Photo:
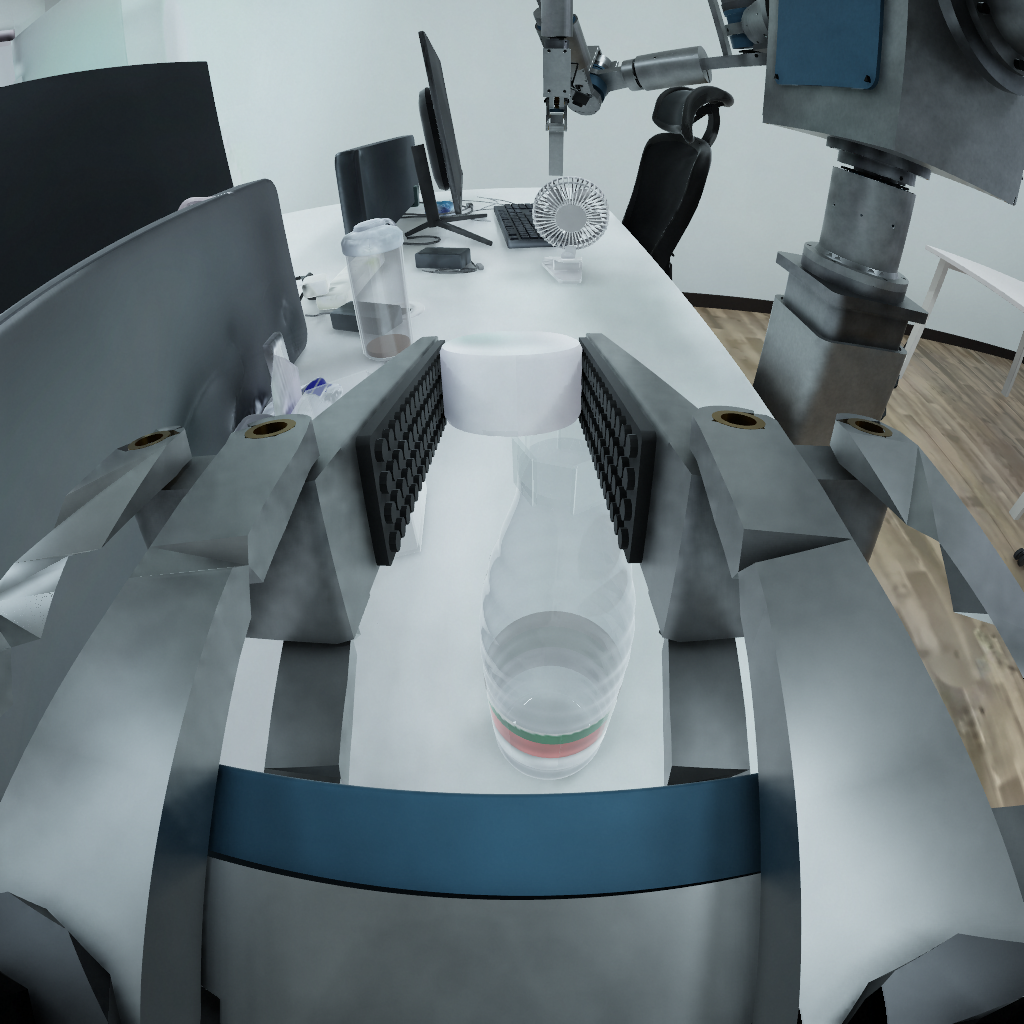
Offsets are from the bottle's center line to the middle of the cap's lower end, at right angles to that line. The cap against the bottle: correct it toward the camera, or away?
away

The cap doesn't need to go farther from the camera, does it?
Yes, it does.

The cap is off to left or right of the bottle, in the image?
Left

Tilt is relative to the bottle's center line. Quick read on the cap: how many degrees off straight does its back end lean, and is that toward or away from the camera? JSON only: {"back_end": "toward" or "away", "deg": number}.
{"back_end": "away", "deg": 16}

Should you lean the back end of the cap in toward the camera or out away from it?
toward

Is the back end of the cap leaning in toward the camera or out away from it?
away
